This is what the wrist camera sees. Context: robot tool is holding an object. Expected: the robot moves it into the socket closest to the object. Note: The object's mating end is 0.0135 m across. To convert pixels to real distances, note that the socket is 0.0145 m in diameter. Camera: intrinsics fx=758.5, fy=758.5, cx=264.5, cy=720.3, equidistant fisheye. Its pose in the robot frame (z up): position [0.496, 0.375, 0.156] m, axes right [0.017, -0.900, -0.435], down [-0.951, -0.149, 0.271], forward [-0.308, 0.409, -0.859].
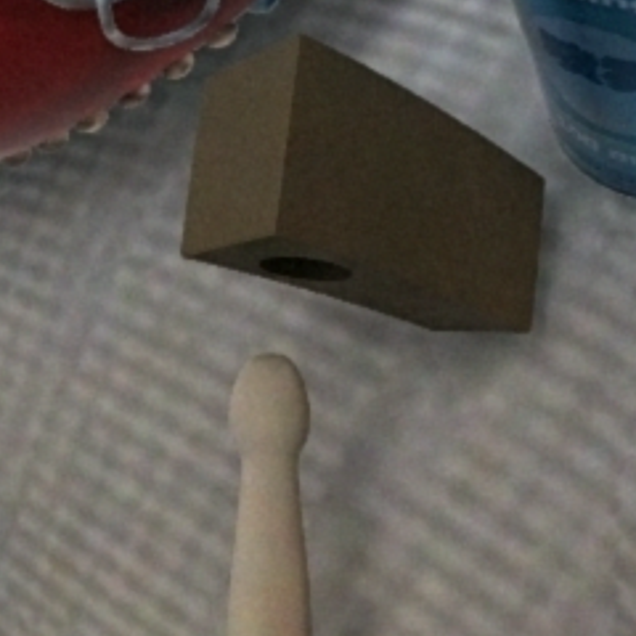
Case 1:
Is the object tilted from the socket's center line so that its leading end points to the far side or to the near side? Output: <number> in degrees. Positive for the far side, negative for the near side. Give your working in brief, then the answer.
If it were straight, the object would be seen about 83° from end-on
It's seen about 85° from end-on
Its tail end leans 85 - 83 = 2° to the far side, so its leading end points to the near side
Answer: -2
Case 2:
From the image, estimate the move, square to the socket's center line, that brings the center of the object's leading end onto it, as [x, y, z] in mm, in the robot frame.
[-0.7, -7.1, 5.7]
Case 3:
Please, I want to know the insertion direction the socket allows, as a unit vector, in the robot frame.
[0.99, -0.10, 0.00]
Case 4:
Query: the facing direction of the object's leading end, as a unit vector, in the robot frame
[1.00, -0.02, 0.09]
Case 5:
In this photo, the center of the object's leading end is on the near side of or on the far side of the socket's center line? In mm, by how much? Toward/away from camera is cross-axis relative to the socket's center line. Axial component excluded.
8.2 mm to the far side
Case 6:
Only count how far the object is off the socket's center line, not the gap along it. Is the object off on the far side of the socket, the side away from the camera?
Yes
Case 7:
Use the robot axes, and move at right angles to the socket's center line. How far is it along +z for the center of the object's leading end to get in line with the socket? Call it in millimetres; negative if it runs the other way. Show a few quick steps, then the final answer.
Move right ≈ 4.1 mm, along [-0.09, -0.90, -0.43]
Move to the far side ≈ -8.2 mm, along [0.04, 0.43, -0.90]
z: 4.1 × -0.43 + -8.2 × -0.9 = 5.6 mm
Answer: 5.6
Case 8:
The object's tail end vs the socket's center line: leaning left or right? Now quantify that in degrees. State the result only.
7 deg right
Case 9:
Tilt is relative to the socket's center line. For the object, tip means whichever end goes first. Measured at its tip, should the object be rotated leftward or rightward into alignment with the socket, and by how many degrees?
Rightward, 7°
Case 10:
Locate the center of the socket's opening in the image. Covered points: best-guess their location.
[305, 269]
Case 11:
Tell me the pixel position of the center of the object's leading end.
[269, 353]
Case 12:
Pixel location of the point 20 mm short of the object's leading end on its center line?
[270, 470]
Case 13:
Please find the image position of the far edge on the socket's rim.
[303, 279]
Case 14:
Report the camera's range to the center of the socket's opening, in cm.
12.4 cm
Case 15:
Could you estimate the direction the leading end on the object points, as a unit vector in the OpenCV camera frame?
[0.00, -0.92, -0.39]
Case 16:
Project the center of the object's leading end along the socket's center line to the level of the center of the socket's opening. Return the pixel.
[278, 277]
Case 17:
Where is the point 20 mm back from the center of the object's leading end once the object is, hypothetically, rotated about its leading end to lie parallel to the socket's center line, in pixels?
[256, 470]
